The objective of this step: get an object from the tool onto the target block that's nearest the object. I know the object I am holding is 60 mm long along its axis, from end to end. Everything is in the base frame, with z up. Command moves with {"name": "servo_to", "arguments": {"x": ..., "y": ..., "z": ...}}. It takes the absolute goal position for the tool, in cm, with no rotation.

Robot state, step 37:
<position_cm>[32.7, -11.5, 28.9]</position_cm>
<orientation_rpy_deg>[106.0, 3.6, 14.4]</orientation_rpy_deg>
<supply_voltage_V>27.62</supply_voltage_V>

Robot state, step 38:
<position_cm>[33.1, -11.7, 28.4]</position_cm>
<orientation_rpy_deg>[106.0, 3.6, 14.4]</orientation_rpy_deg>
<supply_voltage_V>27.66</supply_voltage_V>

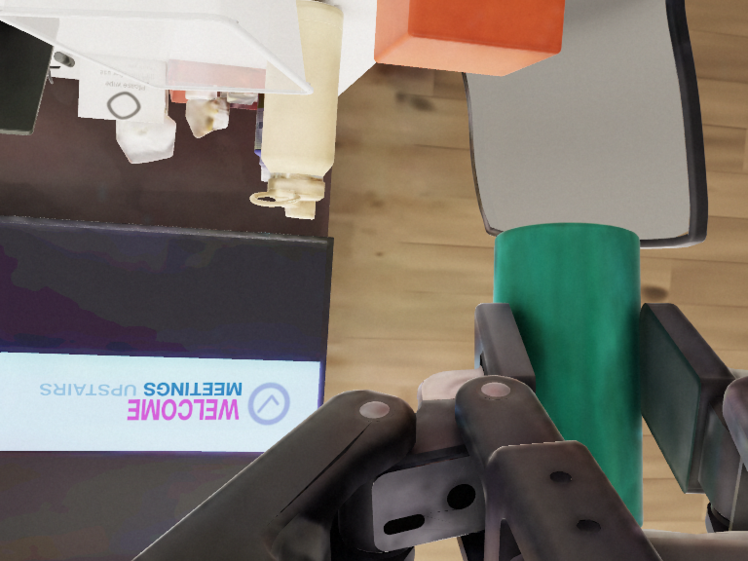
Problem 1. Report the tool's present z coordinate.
28.4 cm
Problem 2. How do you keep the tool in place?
{"name": "servo_to", "arguments": {"x": 33.1, "y": -11.7, "z": 28.4}}
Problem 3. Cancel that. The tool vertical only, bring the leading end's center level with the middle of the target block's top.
{"name": "servo_to", "arguments": {"x": 33.1, "y": -11.7, "z": 25.0}}
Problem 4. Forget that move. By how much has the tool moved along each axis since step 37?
[0.4, -0.2, -0.5]
